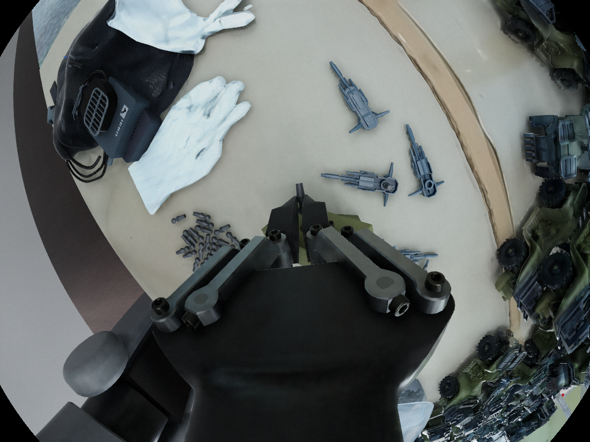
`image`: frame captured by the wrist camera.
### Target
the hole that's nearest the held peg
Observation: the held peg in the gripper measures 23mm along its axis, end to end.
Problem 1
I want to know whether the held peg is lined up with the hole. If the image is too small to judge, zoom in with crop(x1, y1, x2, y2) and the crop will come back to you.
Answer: crop(260, 150, 360, 250)
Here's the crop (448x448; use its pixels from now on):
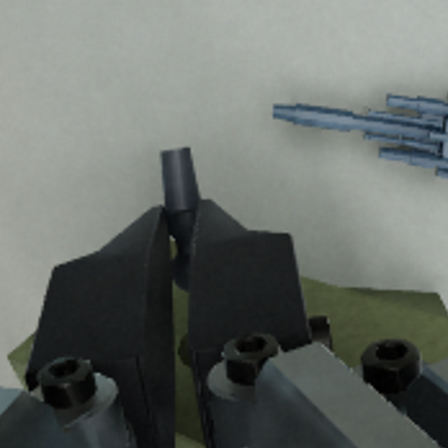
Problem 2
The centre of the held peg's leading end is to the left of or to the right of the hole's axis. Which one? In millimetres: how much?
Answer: 0 mm
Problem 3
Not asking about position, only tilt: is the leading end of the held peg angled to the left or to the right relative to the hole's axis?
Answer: left
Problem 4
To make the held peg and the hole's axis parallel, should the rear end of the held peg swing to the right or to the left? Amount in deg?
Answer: left, 12 deg
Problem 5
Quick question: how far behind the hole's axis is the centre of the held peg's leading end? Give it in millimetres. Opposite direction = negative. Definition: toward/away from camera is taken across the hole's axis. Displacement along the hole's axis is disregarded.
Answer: +4
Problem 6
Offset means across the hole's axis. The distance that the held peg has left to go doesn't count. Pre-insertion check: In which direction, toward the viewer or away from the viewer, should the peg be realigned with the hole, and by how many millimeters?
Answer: Toward the viewer, 4 mm
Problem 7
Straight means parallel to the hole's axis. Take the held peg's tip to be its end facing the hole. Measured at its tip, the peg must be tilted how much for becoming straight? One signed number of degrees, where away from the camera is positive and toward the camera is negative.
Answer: +22°
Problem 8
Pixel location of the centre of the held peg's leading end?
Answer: (196, 292)
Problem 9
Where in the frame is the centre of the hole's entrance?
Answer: (217, 341)
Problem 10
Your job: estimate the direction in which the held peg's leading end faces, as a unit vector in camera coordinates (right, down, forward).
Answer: [0.15, 0.96, 0.22]
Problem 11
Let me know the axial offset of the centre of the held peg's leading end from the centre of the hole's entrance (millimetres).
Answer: 7 mm
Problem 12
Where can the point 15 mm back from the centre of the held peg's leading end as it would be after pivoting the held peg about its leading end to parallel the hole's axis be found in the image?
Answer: (167, 215)
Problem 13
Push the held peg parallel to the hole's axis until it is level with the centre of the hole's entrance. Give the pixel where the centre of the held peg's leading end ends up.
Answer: (209, 328)
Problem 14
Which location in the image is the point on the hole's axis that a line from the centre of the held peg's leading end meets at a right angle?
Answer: (203, 305)
